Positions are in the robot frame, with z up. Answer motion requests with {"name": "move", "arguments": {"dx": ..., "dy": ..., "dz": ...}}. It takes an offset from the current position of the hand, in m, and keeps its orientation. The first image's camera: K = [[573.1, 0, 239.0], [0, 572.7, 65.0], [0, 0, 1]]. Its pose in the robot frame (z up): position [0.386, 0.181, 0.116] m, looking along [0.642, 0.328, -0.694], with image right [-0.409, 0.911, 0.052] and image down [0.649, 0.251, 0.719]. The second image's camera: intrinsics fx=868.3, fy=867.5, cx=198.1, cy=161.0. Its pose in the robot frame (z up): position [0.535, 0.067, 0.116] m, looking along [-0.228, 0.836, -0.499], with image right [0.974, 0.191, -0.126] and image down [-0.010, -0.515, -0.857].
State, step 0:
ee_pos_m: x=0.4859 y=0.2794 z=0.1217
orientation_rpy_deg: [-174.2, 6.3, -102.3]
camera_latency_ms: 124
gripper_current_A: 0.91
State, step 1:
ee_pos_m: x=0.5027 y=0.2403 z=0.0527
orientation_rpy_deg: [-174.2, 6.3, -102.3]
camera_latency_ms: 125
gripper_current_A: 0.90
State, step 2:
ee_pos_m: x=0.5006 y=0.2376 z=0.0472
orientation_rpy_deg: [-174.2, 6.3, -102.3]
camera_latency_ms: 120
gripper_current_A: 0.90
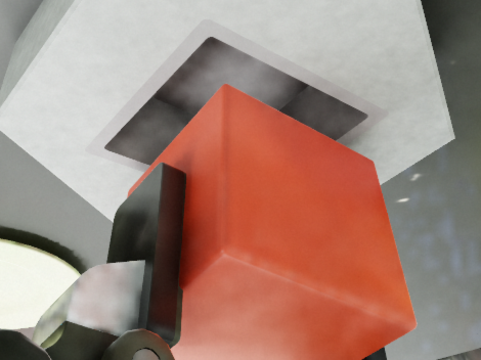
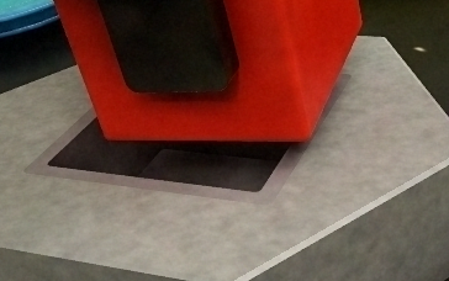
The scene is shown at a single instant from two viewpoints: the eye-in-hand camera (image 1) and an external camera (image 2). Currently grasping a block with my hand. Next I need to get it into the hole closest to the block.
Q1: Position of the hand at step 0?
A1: x=0.4859 y=0.2794 z=0.1217
